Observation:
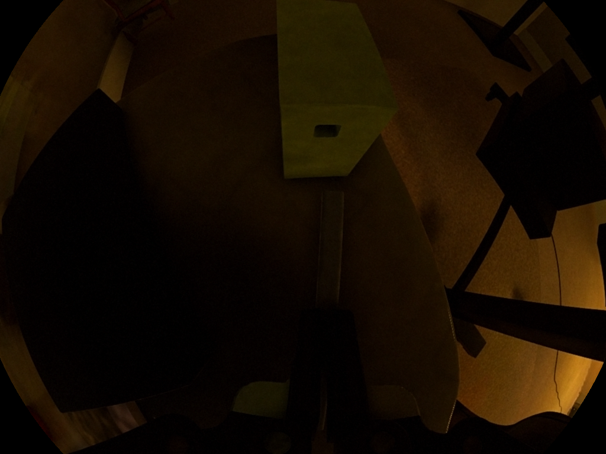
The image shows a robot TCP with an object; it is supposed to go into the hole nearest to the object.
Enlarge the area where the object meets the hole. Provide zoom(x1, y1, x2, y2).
zoom(220, 60, 450, 290)
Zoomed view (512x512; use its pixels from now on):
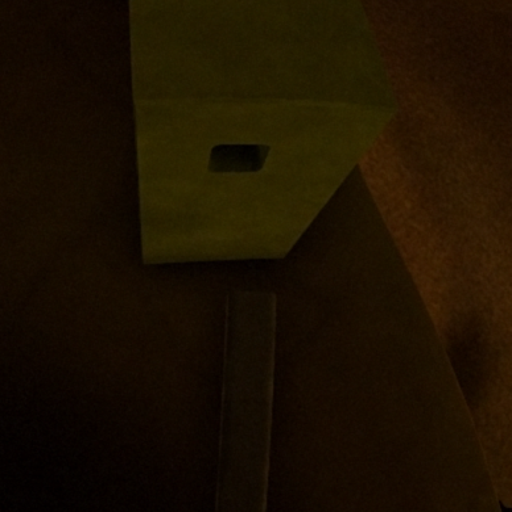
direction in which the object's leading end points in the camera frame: [0.06, -1.00, 0.08]
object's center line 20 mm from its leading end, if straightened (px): (263, 430)
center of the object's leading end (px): (250, 297)
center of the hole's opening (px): (237, 158)
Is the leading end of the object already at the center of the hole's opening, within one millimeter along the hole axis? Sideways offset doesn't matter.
no
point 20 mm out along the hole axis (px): (255, 302)
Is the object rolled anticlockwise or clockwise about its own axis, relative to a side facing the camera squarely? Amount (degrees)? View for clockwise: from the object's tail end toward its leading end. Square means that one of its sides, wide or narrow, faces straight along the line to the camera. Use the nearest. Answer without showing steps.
6° clockwise
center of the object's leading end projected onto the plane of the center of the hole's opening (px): (239, 201)
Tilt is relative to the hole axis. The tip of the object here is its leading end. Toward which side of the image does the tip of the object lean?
Right
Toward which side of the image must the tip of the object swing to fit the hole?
Left
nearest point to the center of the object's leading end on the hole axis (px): (251, 270)
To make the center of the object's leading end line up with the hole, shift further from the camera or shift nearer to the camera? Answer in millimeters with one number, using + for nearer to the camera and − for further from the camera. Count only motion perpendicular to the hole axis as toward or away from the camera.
14.1
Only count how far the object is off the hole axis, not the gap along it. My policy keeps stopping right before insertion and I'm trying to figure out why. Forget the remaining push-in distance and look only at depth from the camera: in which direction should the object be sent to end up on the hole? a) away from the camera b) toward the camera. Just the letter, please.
b
